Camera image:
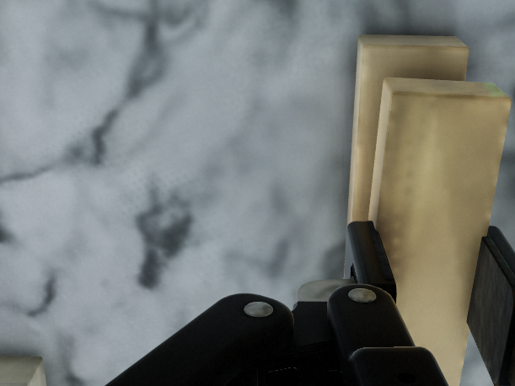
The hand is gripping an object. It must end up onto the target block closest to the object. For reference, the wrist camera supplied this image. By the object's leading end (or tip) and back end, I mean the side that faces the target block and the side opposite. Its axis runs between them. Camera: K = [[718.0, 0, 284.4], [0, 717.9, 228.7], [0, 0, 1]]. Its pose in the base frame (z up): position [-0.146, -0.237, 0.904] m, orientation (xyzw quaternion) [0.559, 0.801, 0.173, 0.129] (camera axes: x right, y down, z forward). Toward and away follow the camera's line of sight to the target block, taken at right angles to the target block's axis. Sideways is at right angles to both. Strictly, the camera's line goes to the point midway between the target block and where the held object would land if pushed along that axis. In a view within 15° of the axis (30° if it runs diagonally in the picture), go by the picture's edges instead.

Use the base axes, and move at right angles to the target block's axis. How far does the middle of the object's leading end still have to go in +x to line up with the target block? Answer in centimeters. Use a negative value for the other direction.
-0.41
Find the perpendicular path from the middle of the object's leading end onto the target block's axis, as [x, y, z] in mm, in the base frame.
[-4.1, -4.0, 0.0]
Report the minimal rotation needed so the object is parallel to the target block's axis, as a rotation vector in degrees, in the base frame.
[0, 1, 0]
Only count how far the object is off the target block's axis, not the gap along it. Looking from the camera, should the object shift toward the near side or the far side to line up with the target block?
Near side
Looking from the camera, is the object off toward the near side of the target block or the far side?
Far side
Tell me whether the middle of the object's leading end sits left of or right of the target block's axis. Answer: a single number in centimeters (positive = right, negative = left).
0.02
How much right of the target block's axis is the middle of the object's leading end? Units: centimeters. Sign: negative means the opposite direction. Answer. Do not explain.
0.02
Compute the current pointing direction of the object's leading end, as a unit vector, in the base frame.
[0.02, 0.00, -1.00]
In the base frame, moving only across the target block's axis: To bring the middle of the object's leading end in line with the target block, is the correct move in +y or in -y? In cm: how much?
-y, 0.40 cm
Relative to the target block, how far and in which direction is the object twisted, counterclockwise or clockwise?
It's twisted 2° clockwise.
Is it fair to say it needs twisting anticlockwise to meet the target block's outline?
Yes
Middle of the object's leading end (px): (417, 232)
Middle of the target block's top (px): (403, 195)
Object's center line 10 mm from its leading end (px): (424, 249)
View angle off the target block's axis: 24°
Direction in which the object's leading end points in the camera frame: [0.01, -0.41, 0.91]
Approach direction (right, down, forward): [0.01, -0.42, 0.91]
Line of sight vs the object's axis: 26°
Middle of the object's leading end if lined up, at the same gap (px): (409, 212)
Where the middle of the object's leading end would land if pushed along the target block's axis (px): (410, 213)
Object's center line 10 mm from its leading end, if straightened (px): (424, 250)
